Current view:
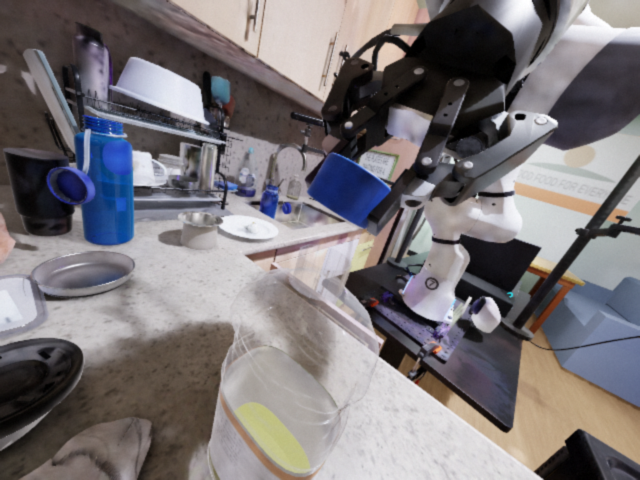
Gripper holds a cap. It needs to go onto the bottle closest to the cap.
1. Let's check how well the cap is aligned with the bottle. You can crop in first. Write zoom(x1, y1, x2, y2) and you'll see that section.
zoom(270, 180, 430, 340)
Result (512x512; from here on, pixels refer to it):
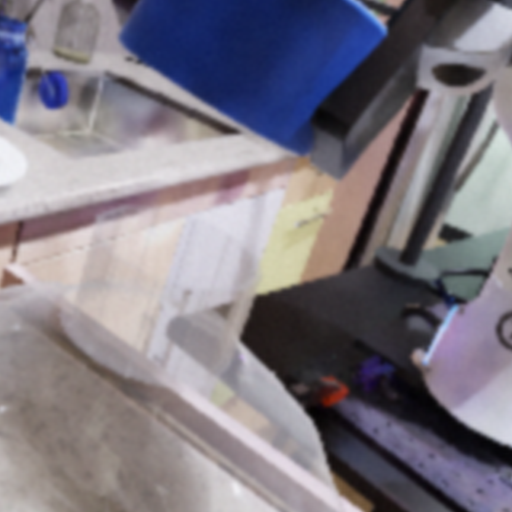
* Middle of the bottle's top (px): (178, 245)
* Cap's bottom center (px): (211, 99)
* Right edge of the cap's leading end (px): (306, 157)
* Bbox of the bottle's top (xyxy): [94, 206, 261, 292]
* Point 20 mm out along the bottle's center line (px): (206, 156)
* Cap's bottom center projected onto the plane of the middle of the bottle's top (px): (166, 245)
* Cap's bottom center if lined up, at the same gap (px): (224, 100)

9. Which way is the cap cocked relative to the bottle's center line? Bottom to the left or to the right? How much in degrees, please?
Left, 15°

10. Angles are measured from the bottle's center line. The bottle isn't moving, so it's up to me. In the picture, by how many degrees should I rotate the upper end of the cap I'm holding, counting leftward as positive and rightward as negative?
15°

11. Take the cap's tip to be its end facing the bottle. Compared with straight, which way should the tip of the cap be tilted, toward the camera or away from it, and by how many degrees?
Away from the camera, 8°
